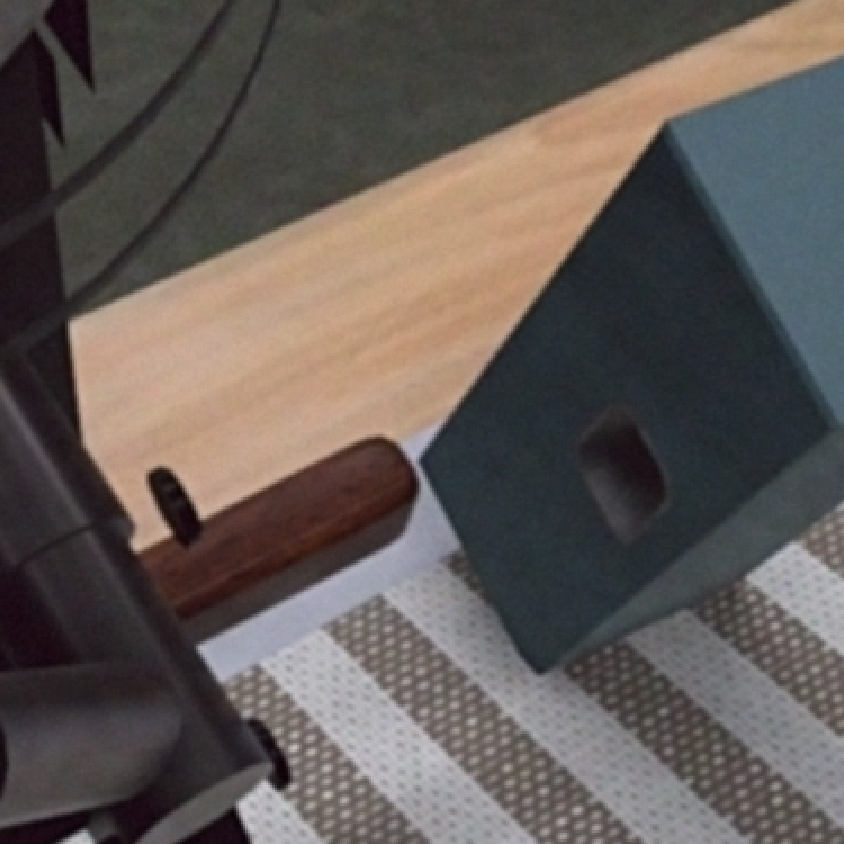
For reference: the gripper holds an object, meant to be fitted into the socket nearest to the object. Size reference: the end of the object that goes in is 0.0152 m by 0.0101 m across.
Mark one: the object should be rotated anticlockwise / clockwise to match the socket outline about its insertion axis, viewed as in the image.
clockwise

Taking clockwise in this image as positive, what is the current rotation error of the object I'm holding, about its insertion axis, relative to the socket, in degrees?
-9°

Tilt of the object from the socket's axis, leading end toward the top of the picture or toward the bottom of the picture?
up

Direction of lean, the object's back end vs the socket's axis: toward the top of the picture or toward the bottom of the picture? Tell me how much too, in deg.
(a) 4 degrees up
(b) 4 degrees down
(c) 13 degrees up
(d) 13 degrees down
b

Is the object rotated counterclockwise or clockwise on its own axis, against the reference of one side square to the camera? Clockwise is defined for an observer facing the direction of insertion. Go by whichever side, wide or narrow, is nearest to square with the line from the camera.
counterclockwise

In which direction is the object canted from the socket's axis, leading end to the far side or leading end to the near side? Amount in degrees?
0 degrees

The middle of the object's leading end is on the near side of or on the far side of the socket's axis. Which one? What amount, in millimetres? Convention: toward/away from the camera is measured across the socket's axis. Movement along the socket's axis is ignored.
1 mm to the far side

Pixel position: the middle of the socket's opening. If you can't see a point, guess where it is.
(621, 473)

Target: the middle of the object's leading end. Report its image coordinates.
(403, 479)

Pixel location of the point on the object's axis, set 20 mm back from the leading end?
(261, 551)

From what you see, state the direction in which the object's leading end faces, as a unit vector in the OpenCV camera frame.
[0.83, -0.43, 0.36]

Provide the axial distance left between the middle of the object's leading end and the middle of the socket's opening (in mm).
27

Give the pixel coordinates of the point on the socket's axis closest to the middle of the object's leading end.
(436, 552)

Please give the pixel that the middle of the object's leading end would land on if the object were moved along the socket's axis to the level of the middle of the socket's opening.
(588, 402)

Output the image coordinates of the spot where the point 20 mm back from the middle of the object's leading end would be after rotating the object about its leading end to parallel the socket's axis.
(255, 540)
